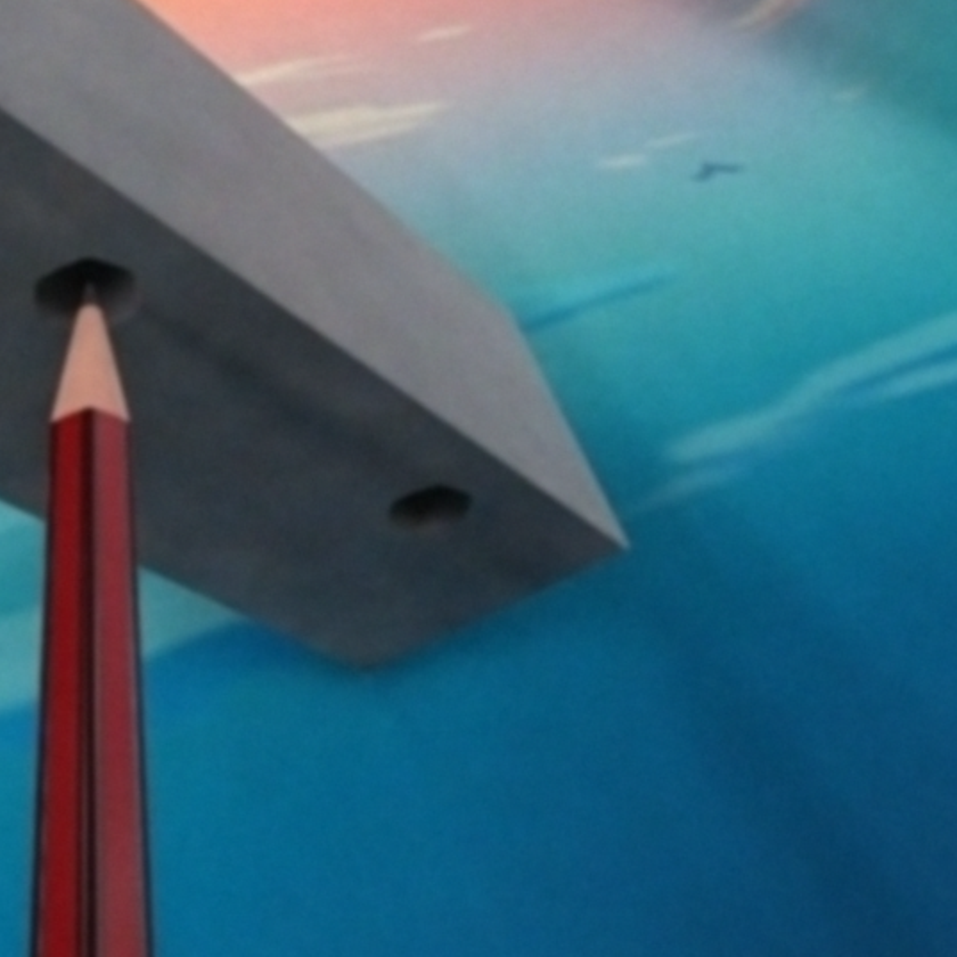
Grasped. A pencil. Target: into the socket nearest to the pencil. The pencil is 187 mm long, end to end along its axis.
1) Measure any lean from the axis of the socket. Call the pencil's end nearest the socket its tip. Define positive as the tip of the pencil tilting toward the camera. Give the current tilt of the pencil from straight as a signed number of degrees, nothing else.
-7
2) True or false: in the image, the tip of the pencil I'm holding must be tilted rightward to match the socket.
False
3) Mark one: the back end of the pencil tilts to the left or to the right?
left
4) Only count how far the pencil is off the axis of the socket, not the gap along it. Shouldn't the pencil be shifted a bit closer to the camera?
No
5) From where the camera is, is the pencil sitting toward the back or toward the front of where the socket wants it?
front
